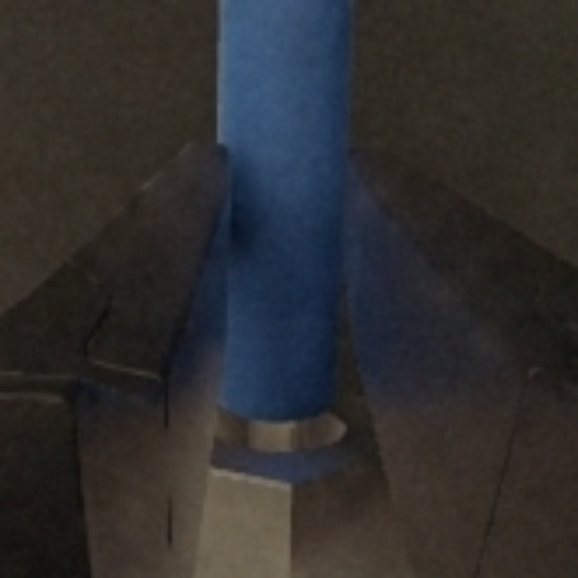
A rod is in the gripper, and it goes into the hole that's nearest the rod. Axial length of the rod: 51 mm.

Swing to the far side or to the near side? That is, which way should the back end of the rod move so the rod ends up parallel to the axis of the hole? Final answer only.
far side
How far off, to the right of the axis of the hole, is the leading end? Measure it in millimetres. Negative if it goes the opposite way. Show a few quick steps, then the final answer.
Leading end at (276, 402), hole at (277, 426)
Gap along the axis ≈ 2.9 mm
Pushed straight in, it lands at (276, 424)
Its miss has a component of 1.4 px left
Scale that way ≈ 8.28 px/mm
Offset = 1.4 / 8.28 = 0.2 mm
So: -0.2
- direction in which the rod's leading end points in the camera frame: [-0.02, 0.99, 0.15]
